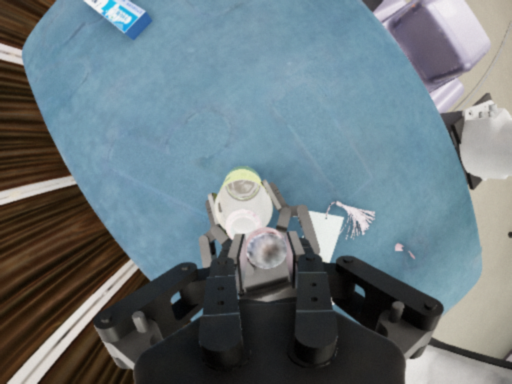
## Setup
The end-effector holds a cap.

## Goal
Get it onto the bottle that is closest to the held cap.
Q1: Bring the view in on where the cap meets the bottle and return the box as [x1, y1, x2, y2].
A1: [210, 160, 330, 280]
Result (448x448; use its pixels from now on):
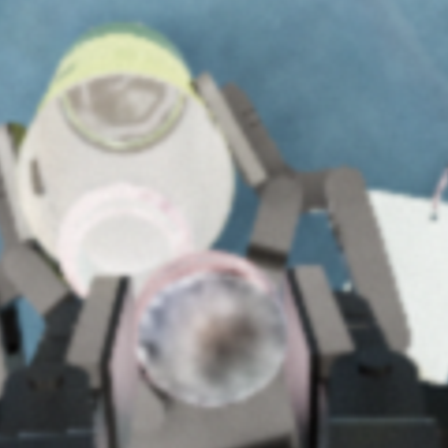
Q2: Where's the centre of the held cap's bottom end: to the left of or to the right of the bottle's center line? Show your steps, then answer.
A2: Leading end at (208, 321), bottle at (125, 261)
Gap along the axis ≈ 30.1 mm
Pushed straight on, it lands at (204, 266)
Its miss has a component of 78.6 px to the right
Scale that way ≈ 4.57 px/mm
Offset = 78.6 / 4.57 = 17.2 mm
Answer: right
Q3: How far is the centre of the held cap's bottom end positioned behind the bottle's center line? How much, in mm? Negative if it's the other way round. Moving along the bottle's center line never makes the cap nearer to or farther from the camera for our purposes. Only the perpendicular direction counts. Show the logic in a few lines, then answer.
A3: Leading end at (208, 321), bottle at (125, 261)
Gap along the axis ≈ 30.1 mm
Pushed straight on, it lands at (204, 266)
Its miss has a component of 1.0 px away from the viewer
Scale that way ≈ 4.27 px/mm
Offset = 1.0 / 4.27 = 0.2 mm
Answer: 0.2
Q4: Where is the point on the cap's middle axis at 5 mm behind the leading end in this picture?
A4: (208, 332)
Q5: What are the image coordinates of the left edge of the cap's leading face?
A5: (132, 317)
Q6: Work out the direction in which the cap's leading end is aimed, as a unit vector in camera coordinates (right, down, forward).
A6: [0.03, -0.20, 0.98]
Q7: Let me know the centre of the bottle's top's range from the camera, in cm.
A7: 19.0 cm
